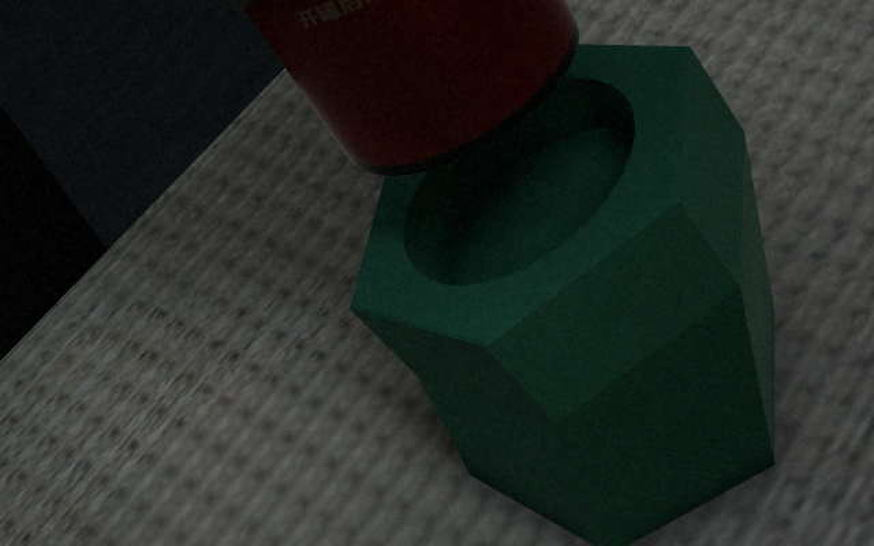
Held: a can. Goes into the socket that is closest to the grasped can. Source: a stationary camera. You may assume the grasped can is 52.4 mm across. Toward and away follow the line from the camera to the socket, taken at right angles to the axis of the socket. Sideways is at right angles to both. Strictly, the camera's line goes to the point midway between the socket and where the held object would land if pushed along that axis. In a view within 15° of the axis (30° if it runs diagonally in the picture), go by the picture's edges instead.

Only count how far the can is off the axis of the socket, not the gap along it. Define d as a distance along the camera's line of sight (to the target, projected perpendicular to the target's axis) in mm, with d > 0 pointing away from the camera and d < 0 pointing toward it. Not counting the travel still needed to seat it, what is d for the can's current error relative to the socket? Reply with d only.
9.2

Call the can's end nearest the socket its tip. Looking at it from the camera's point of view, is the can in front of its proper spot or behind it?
behind

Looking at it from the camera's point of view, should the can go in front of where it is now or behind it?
front

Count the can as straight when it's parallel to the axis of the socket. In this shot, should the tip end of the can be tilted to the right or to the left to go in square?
It should be tilted to the right.
